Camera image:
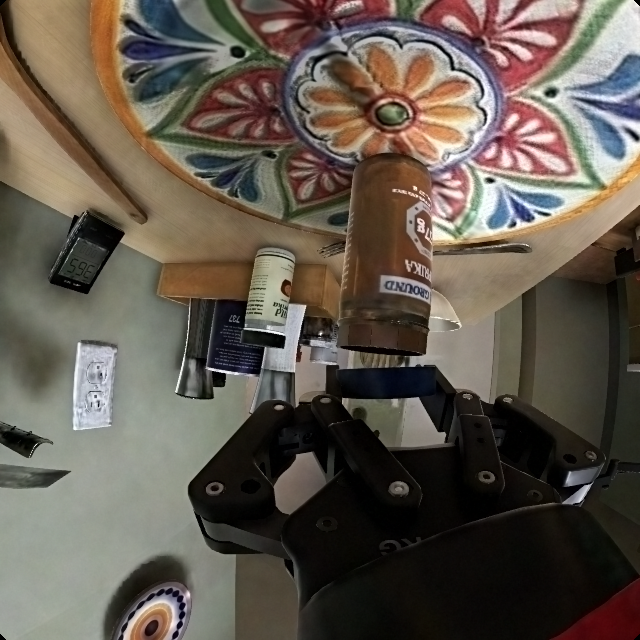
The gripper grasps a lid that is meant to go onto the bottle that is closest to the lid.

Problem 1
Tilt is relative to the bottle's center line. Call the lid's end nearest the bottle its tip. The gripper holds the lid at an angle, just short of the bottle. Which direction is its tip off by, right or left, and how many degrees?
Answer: Left, 7 degrees
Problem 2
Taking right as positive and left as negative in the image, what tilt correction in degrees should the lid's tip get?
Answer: 7°
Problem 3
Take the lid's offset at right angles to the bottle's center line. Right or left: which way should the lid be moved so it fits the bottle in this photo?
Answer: left
